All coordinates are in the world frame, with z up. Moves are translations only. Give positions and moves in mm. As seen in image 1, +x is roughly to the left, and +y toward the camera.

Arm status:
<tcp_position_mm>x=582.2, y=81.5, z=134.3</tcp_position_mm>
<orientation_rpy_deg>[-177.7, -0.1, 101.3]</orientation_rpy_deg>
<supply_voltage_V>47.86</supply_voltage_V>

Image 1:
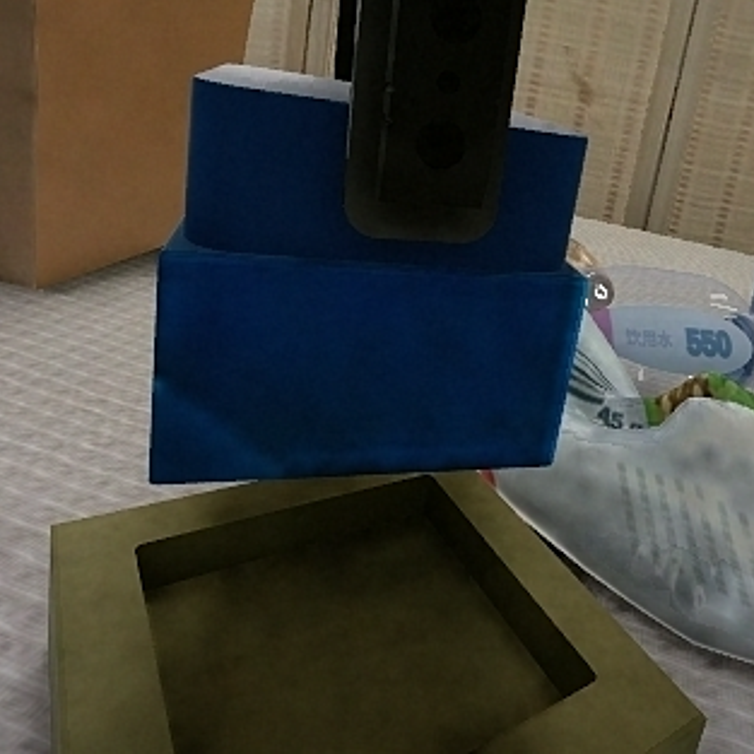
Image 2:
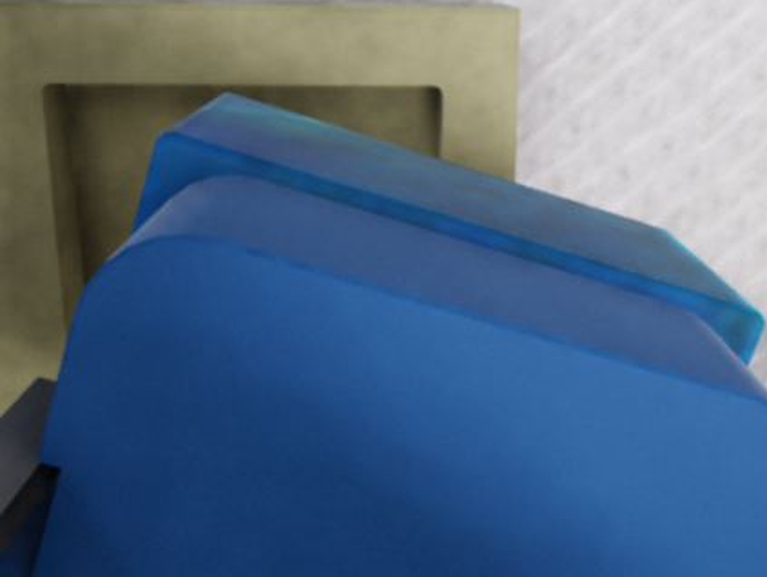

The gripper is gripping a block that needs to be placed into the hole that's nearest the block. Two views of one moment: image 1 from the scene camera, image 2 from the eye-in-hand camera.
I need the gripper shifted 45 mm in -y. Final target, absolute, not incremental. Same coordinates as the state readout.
x=582.2, y=36.5, z=134.3

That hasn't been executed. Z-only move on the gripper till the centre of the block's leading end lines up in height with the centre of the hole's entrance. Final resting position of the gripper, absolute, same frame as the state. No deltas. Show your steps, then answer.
Now at x=582.2, y=81.5, z=134.3
Move by x=0.0, y=0.0, z=-35.1
x: 582.2 + 0.0 = 582.2
y: 81.5 + 0.0 = 81.5
z: 134.3 - 35.1 = 99.2
So: x=582.2, y=81.5, z=99.2
